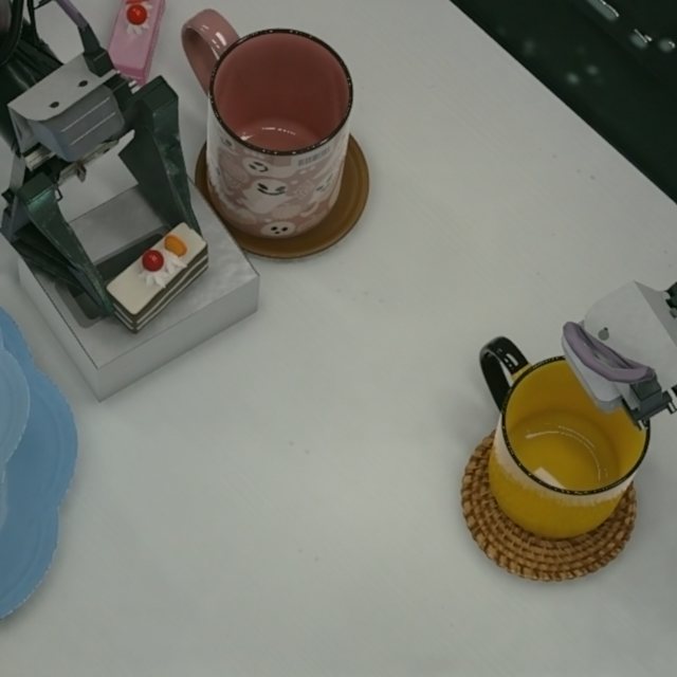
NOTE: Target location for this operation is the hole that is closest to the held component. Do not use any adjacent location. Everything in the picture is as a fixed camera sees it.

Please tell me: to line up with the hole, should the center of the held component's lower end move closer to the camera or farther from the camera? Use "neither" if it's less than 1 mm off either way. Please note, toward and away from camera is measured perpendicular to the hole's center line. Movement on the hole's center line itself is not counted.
Farther
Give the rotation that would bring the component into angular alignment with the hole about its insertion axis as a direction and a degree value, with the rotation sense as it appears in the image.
clockwise 12 deg
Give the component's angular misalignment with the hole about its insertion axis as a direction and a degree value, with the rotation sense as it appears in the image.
anticlockwise 12 deg
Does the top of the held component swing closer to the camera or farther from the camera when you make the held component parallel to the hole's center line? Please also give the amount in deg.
Farther, 2°
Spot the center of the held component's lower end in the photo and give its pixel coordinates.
[158, 288]
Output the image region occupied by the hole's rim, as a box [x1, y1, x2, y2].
[63, 229, 185, 321]
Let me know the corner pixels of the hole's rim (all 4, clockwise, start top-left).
[63, 283], [158, 229], [185, 267], [89, 321]
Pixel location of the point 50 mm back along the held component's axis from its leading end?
[157, 256]
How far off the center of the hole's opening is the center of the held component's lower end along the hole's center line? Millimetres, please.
6.1 mm
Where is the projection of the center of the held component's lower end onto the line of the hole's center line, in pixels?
[123, 270]
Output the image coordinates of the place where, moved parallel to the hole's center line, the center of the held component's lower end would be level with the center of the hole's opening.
[158, 293]
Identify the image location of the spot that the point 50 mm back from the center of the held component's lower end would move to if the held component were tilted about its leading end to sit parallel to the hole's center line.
[158, 253]
